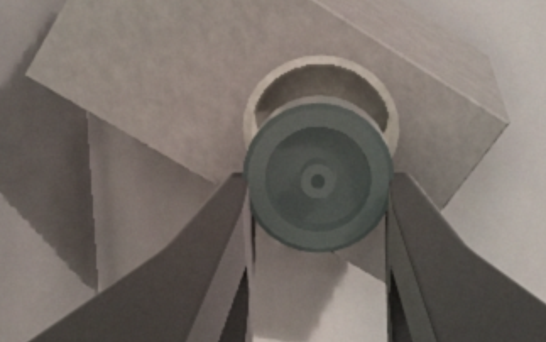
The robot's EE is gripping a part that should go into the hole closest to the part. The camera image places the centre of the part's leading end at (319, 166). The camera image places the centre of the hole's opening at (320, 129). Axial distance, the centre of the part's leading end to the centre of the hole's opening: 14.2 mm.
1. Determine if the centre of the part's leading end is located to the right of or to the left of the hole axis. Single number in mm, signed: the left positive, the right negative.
0

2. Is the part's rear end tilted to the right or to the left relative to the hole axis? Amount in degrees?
Left, 1°

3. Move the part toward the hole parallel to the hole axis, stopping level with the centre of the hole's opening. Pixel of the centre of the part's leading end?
(320, 129)

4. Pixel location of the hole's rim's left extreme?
(251, 127)

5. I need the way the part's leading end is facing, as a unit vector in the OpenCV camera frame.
[0.02, -0.20, 0.98]

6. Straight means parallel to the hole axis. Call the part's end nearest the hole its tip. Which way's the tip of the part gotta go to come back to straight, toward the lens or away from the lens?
Toward

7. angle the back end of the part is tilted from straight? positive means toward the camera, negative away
+15°
